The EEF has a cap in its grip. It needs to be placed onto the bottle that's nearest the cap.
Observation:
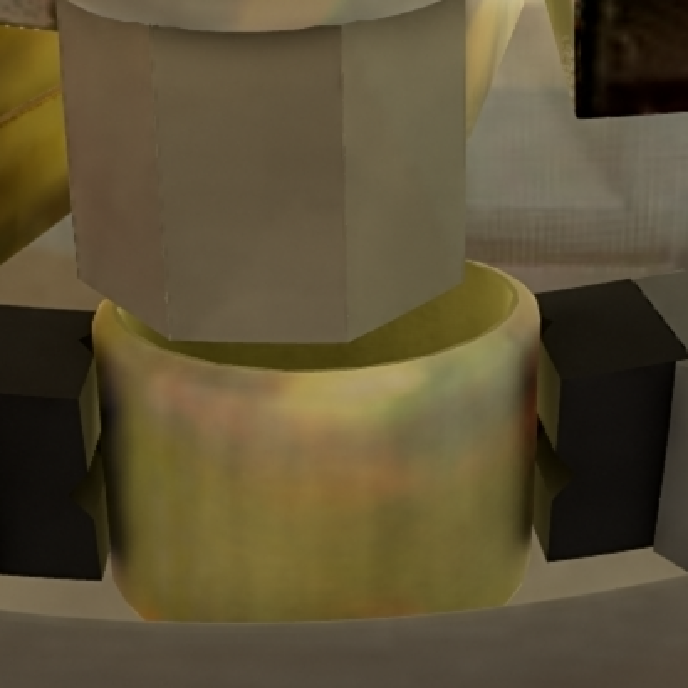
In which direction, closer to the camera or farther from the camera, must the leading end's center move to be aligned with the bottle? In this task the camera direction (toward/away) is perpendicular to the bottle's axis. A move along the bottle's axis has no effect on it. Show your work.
Leading end at (315, 299), bottle at (274, 253)
Gap along the axis ≈ 5.7 mm
Pushed straight on, it lands at (313, 236)
Its miss has a component of 15.7 px farther from the camera
Scale that way ≈ 5.71 px/mm
Offset = 15.7 / 5.71 = 2.7 mm
Final answer: Closer
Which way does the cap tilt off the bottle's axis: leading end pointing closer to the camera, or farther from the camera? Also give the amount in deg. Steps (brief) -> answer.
Leading end at (315, 299)
20 mm back along its center line: (320, 516)
If it were straight, that would be at (320, 492)
The difference has a component of 26.2 px closer to the camera
At about 7.17 px/mm, that's 26.2 / 7.17 = 3.7 mm
Its back end leans asin(3.7 / 20) = 11° that way, so its leading end points farther from the camera
Final answer: 11° farther
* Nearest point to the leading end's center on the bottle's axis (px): (277, 318)
